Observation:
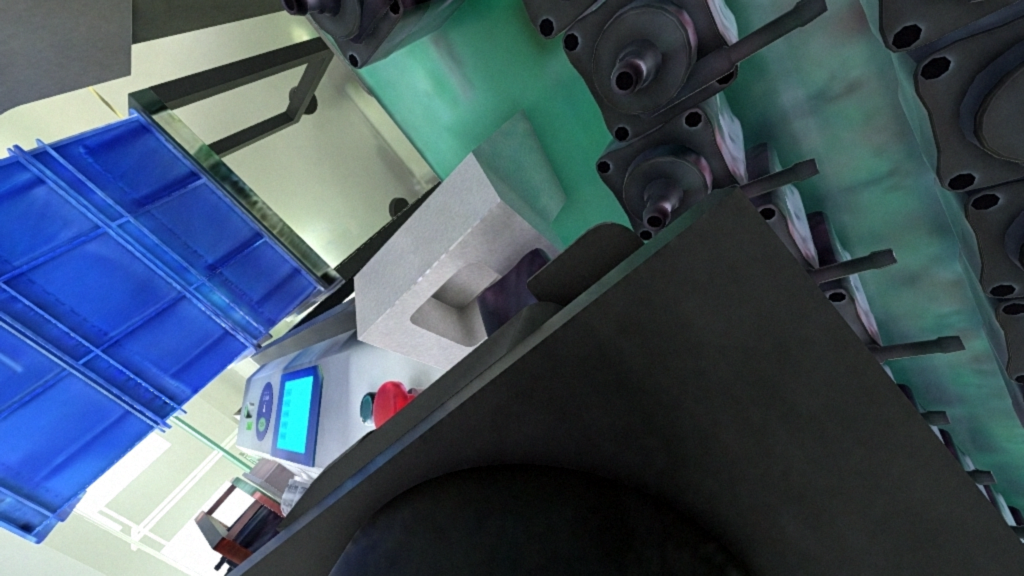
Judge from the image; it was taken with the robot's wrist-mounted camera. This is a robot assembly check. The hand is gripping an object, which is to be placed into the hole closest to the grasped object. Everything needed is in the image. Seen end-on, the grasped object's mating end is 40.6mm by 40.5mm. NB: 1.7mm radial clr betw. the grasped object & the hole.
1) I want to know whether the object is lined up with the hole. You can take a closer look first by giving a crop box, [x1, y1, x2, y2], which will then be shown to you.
[350, 140, 680, 470]
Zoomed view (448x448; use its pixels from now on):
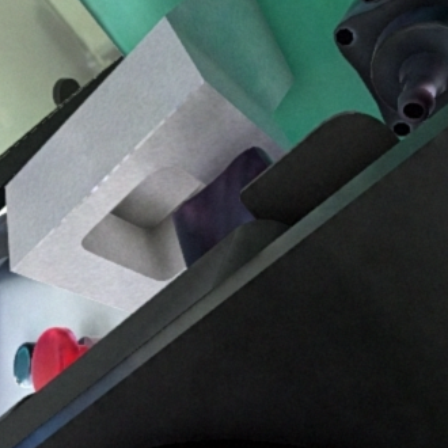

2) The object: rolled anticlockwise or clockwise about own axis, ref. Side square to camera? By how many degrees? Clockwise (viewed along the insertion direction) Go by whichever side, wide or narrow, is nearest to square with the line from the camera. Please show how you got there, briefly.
Across its leading end, its midline runs from (201, 236) to (285, 167)
Square to the camera, that would run from (192, 228) to (291, 176)
So it's rolled about 19° anticlockwise
Answer: Anticlockwise, 19°

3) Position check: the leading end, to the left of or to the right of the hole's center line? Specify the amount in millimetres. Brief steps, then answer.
Leading end at (242, 202), hole at (165, 228)
Gap along the axis ≈ 6.2 mm
Pushed straight in, it lands at (235, 191)
Its miss has a component of 79.5 px to the right
Scale that way ≈ 2.88 px/mm
Offset = 79.5 / 2.88 = 27.6 mm
Answer: Right, 27.6 mm

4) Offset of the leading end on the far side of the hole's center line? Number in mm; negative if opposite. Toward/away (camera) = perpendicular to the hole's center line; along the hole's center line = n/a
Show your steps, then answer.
Leading end at (242, 202), hole at (165, 228)
Gap along the axis ≈ 6.2 mm
Pushed straight in, it lands at (235, 191)
Its miss has a component of 5.7 px nearer to the camera
Scale that way ≈ 1.97 px/mm
Offset = 5.7 / 1.97 = 2.9 mm
Answer: -2.9

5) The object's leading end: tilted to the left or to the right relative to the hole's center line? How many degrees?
0°
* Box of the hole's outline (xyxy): [74, 158, 248, 284]
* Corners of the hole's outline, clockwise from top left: (74, 245), (165, 158), (248, 213), (165, 284)
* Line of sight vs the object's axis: 51°
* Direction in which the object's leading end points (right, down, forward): [-0.33, -0.68, 0.65]
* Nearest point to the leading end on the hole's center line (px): (170, 241)
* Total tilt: 3°
